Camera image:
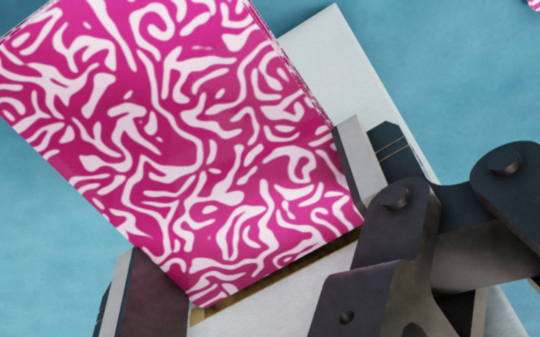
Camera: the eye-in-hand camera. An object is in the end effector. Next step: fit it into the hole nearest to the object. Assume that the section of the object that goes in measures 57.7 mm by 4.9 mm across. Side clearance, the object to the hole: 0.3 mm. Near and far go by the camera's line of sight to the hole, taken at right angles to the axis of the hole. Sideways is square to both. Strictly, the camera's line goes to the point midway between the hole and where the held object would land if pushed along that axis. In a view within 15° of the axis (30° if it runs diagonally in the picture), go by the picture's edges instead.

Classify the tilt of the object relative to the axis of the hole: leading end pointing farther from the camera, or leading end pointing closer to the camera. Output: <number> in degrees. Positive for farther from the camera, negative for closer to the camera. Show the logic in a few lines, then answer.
Leading end at (290, 258)
50 mm back along its center line: (178, 125)
If it were straight, that would be at (181, 127)
The difference has a component of 4.7 px farther from the camera
At about 1.97 px/mm, that's 4.7 / 1.97 = 2.4 mm
Its back end leans asin(2.4 / 50) = 3° that way, so its leading end points closer to the camera
=> -3
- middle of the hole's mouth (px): (294, 264)
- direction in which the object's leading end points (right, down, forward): [0.56, 0.65, 0.51]
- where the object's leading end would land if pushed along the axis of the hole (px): (294, 263)
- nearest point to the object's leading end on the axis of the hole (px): (290, 259)
